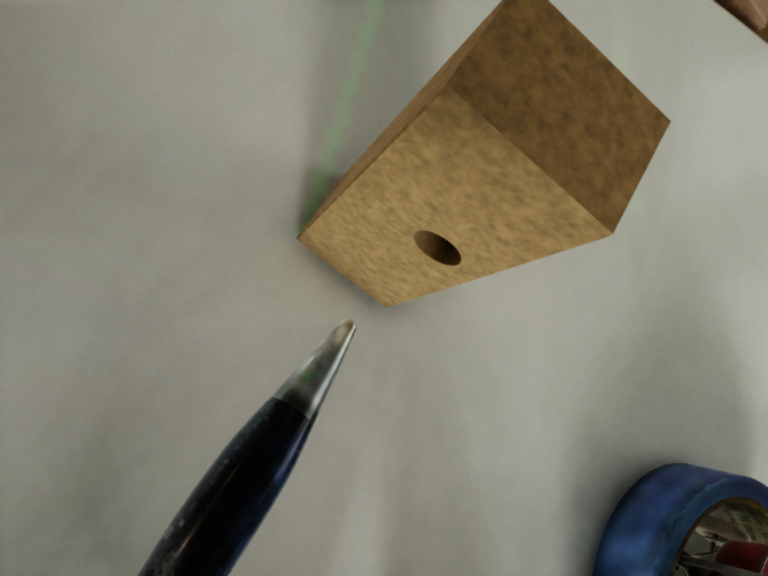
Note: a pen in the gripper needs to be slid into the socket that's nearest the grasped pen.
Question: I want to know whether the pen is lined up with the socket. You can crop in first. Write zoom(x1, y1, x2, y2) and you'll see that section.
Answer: zoom(160, 30, 610, 480)
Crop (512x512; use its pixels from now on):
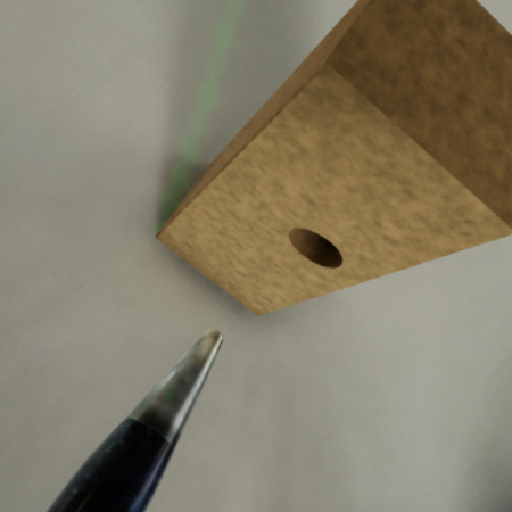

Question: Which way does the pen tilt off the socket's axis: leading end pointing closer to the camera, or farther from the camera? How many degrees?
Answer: 7 deg farther

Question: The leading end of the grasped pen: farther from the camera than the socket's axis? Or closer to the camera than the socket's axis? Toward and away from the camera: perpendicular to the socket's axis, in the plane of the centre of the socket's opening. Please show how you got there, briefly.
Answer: Leading end at (217, 332), socket at (315, 248)
Gap along the axis ≈ 28.2 mm
Pushed straight in, it lands at (305, 200)
Its miss has a component of 34.5 px closer to the camera
Scale that way ≈ 2.53 px/mm
Offset = 34.5 / 2.53 = 13.6 mm
Answer: Closer
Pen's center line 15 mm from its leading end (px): (164, 411)
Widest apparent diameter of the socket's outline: 61 px
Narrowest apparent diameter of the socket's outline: 27 px
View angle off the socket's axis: 64 deg
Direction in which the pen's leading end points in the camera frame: [0.49, -0.75, 0.44]
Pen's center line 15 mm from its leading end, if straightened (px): (163, 413)
